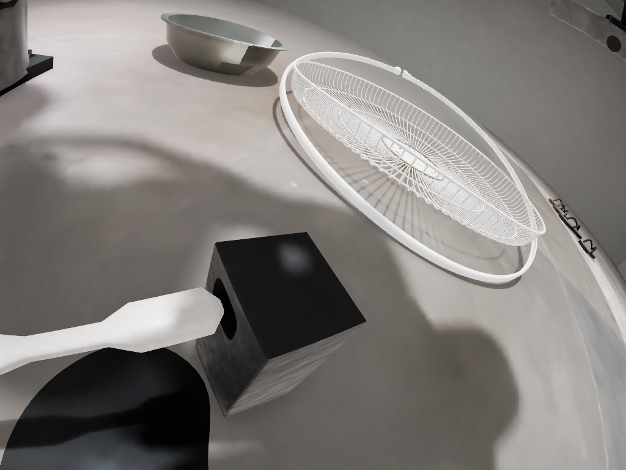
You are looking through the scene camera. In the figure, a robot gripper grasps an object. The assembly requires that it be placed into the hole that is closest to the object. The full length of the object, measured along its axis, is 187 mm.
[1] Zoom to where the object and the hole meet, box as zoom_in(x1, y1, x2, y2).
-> zoom_in(90, 190, 300, 400)
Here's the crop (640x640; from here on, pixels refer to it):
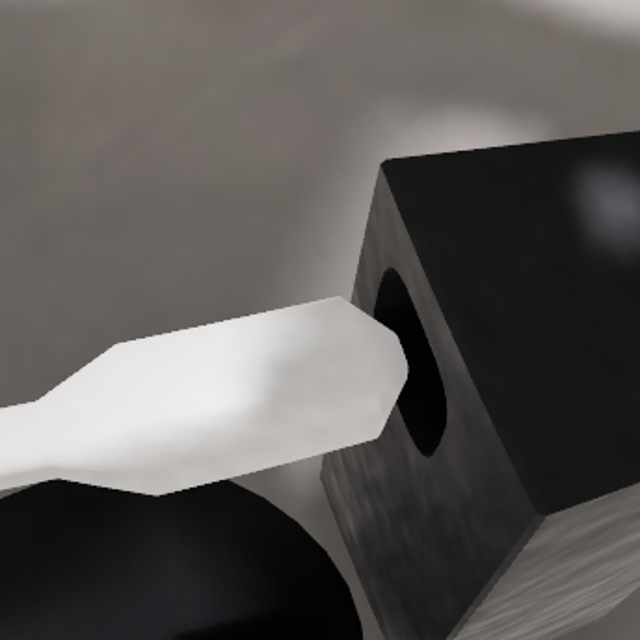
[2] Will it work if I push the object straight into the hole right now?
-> No. Tilt the object's tail end 2.3° up in the image and 3.8° towards the camera, pivoting on its leading end. Shift the object 5.6 mm away from the camera. Then slide it straight in.
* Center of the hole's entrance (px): (406,363)
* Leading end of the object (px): (399,357)
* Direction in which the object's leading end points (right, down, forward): [0.81, -0.15, 0.57]
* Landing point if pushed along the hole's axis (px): (423,352)
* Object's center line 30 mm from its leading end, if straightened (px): (62,420)
